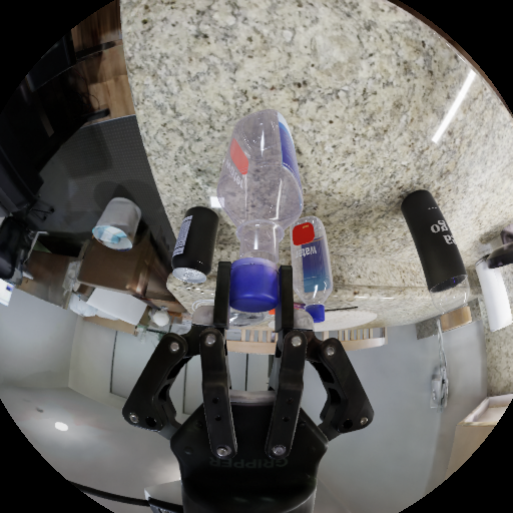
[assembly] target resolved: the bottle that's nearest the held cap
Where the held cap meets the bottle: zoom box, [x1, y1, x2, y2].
[190, 210, 300, 320]
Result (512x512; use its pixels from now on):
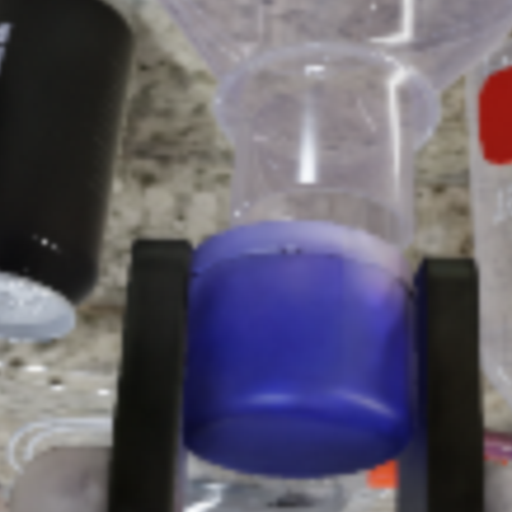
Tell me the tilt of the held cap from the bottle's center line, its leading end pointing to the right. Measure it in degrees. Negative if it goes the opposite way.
-1
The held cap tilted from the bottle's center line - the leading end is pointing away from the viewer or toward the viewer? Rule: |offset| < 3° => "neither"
away
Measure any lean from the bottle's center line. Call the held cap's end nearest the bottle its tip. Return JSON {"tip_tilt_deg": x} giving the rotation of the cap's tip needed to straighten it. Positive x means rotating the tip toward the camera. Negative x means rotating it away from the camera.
{"tip_tilt_deg": 4}
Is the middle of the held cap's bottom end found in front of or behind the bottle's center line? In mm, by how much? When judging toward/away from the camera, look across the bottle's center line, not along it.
behind, 0.6 mm
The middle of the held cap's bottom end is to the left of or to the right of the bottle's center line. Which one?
left
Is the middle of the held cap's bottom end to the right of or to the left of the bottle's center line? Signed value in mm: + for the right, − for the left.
-2.9
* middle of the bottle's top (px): (321,230)
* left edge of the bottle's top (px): (227,226)
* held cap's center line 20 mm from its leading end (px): (293,423)
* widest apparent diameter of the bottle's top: 188 px
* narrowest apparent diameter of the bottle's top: 88 px
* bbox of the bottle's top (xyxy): [227, 182, 416, 271]
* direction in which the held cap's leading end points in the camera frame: [0.02, -0.84, 0.54]
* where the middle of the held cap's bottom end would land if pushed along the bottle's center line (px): (299,232)
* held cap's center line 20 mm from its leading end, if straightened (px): (289,426)
